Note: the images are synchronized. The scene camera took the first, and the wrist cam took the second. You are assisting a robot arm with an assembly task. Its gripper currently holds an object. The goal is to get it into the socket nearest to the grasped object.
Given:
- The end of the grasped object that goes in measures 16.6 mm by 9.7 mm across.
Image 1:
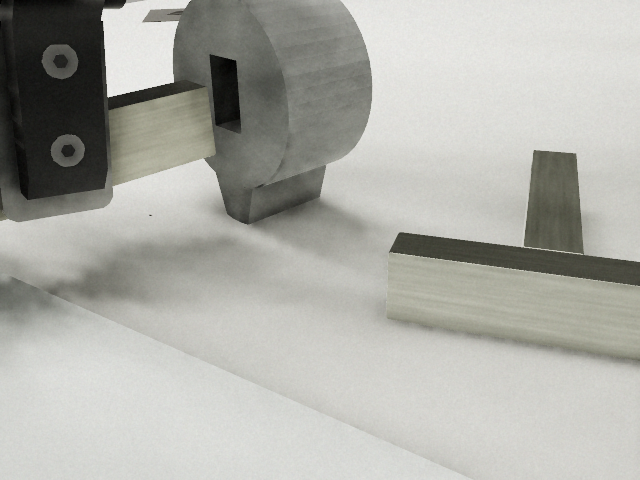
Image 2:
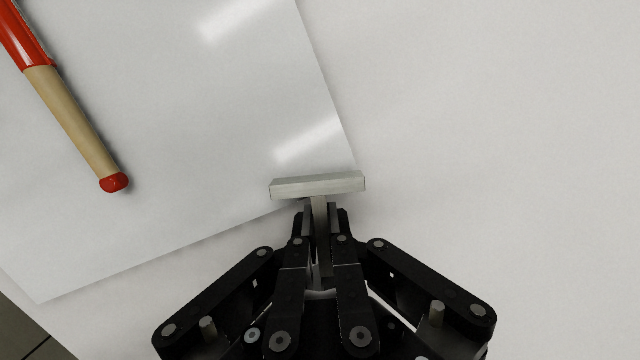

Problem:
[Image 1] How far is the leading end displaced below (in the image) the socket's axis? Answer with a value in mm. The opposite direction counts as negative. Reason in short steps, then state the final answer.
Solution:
Leading end at (201, 116), socket at (225, 94)
Gap along the axis ≈ 7.3 mm
Pushed straight in, it lands at (226, 110)
Its miss has a component of 16.2 px down in the image
Scale that way ≈ 4.19 px/mm
Offset = 16.2 / 4.19 = 3.9 mm
Final answer: 3.9
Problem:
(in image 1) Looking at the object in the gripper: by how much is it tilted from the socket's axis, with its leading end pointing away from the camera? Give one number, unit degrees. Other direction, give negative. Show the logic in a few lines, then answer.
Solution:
Leading end at (201, 116)
20 mm back along its center line: (124, 137)
If it were straight, that would be at (126, 135)
The difference has a component of 2.8 px away from the camera
At about 1.91 px/mm, that's 2.8 / 1.91 = 1.5 mm
Its back end leans asin(1.5 / 20) = 4° that way, so its leading end points toward the camera
Final answer: -4
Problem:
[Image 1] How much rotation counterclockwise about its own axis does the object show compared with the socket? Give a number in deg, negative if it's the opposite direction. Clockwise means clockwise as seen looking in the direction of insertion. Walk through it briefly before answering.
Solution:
Across its leading end, its midline runs from (197, 82) to (206, 149)
Matched to the socket, that would run from (197, 82) to (206, 149)
So it's rolled about 0°
Final answer: 0
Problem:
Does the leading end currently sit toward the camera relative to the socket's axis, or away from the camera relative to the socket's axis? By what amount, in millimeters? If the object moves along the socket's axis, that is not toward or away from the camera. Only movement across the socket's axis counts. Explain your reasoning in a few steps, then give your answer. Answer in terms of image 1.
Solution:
Image 1: leading end at (201, 116), socket at (225, 94)
Image 2: leading end at (326, 269), socket at (328, 281)
Let g be the gap along the axis, d the offset away from image 1's camera, and s the offset downward in image 1
s ≈ 3.9 mm
In image 1 it looks 6.8 mm out along the axis: 0.83 g + 0.55 d - 0.01 s = 6.8
In image 2 it looks 0.5 mm across the axis (right is positive): 0.98 d - 0.2 s = 0.5
Solving: g = 7.4 mm, d = 1.3 mm
Final answer: away, 1.3 mm
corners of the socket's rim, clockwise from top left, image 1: (209, 54), (236, 60), (241, 134), (215, 125)
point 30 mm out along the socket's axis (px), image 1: (111, 120)
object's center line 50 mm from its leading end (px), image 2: (319, 205)
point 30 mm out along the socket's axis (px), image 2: (321, 246)
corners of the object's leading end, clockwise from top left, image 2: (320, 263), (333, 262), (334, 276), (320, 277)
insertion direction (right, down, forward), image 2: [0.17, 0.93, 0.32]
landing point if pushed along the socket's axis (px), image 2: (328, 278)
